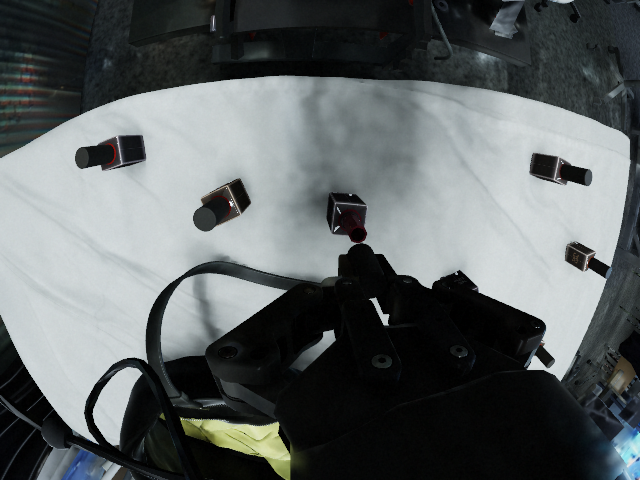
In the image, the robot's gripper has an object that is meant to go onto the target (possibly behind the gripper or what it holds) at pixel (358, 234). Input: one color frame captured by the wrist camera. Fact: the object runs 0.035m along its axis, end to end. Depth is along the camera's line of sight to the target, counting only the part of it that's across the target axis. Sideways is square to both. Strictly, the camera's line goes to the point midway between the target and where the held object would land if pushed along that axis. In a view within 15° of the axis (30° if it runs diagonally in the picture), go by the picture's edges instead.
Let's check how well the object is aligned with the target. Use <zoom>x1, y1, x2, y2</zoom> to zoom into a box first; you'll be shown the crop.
<zoom>290, 190, 400, 300</zoom>
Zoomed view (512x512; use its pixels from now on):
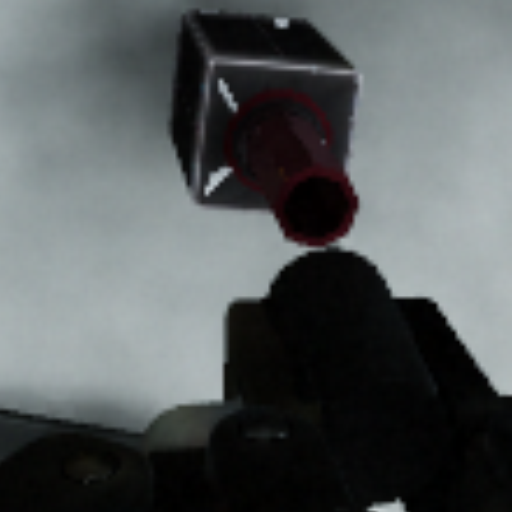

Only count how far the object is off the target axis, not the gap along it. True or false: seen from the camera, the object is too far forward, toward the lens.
False

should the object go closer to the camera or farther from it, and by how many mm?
closer to the camera, 6.9 mm

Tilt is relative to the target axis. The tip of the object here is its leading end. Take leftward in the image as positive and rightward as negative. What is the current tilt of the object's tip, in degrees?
-2°

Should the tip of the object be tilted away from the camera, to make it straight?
Yes

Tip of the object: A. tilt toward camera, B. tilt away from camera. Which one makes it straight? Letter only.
B

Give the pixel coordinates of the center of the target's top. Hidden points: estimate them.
[316, 208]

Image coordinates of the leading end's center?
[326, 304]

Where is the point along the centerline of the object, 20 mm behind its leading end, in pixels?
[354, 379]

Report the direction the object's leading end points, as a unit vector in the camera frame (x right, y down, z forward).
[-0.04, -0.40, 0.92]

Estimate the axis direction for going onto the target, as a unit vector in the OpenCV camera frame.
[-0.05, -0.34, 0.94]

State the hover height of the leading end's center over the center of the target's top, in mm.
15.3

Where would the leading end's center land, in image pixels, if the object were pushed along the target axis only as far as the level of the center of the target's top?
[306, 263]

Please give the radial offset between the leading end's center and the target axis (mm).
8.4

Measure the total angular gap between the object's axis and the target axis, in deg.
4
